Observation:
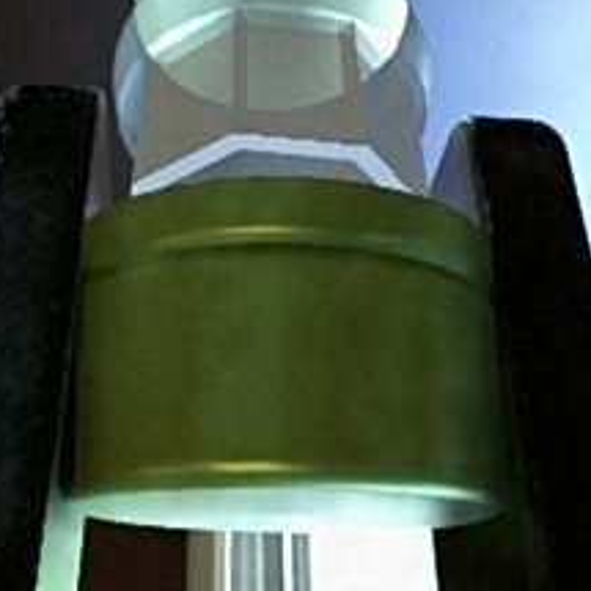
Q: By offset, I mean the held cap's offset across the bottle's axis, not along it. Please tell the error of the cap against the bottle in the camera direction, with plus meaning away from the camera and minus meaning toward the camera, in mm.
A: -2.8 mm

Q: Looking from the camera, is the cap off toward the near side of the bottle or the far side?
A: Near side

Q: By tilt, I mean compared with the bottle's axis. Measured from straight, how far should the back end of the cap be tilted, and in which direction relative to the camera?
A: 16°, toward the camera
